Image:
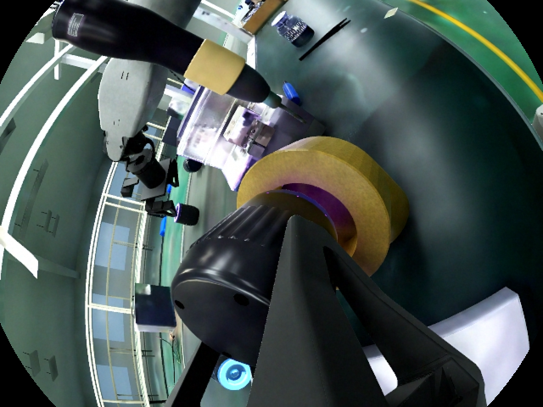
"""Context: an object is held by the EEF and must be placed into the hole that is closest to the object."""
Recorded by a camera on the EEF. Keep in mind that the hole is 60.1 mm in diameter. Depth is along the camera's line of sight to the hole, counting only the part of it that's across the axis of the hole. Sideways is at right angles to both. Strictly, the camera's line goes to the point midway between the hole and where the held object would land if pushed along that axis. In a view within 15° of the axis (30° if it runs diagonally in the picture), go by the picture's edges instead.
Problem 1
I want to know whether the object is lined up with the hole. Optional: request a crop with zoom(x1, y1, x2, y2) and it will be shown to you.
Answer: zoom(180, 140, 430, 390)
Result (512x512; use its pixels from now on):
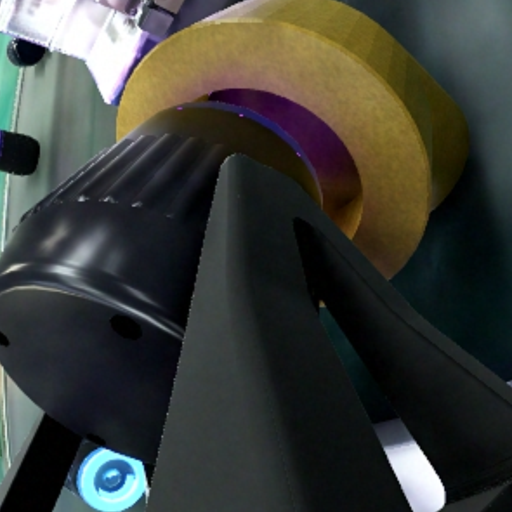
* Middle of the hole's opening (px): (254, 190)
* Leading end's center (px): (215, 201)
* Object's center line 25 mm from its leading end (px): (186, 256)
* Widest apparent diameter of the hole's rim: 215 px
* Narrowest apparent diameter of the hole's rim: 166 px
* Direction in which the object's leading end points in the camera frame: [0.31, -0.35, 0.89]
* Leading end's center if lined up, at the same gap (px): (243, 207)
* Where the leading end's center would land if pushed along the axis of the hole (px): (227, 186)

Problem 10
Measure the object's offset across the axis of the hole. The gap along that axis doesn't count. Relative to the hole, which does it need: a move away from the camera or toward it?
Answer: toward

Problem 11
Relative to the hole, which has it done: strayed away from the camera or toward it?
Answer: away

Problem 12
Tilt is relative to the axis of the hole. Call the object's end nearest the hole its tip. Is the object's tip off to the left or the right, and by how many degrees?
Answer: The left, 6°

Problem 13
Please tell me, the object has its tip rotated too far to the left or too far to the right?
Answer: Too far to the left.

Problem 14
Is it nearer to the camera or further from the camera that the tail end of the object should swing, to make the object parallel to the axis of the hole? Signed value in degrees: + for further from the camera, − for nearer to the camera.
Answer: 12

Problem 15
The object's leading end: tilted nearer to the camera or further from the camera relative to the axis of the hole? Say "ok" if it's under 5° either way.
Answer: Further
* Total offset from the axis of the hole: 8.3 mm
